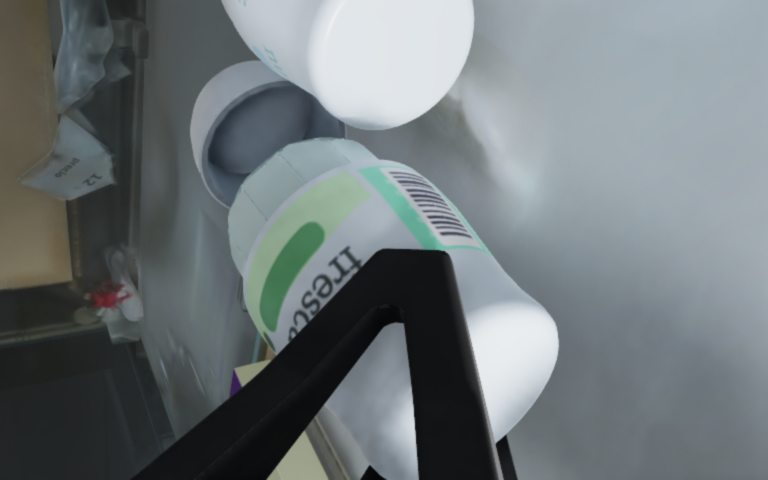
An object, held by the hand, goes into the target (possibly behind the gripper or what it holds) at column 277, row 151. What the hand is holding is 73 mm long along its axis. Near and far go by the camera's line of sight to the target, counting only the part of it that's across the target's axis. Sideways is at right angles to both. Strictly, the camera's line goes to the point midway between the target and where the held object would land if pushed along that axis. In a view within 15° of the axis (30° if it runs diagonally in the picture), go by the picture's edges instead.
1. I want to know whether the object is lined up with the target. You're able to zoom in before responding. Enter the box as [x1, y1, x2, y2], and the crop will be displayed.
[60, 0, 510, 450]
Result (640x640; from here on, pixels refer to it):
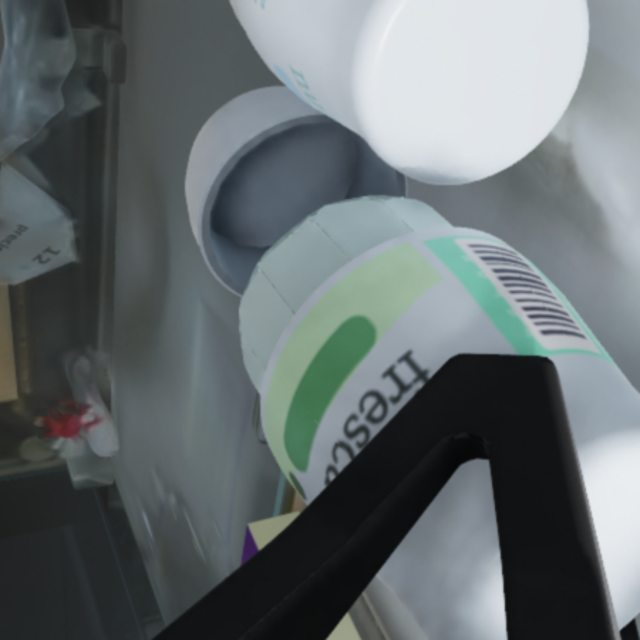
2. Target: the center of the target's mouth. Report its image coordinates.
(308, 215)
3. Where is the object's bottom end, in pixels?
(353, 302)
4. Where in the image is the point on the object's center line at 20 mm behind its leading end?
(404, 361)
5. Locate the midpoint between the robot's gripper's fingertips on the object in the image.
(542, 452)
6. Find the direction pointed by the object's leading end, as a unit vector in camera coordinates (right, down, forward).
[-0.53, -0.55, 0.65]
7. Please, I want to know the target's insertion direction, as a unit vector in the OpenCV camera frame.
[-0.48, -0.59, 0.65]
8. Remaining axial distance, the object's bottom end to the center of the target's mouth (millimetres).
52.5 mm
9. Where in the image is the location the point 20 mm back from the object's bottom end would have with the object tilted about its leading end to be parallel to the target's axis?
(399, 366)
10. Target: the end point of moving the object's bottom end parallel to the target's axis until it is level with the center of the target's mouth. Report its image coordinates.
(258, 171)
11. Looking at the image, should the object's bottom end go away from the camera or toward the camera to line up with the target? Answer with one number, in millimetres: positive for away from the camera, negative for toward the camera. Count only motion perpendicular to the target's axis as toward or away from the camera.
+18.2
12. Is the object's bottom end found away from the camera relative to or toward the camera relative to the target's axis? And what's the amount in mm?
Toward, 18.2 mm
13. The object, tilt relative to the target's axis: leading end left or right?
Left
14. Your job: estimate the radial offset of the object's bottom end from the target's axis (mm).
18.5 mm
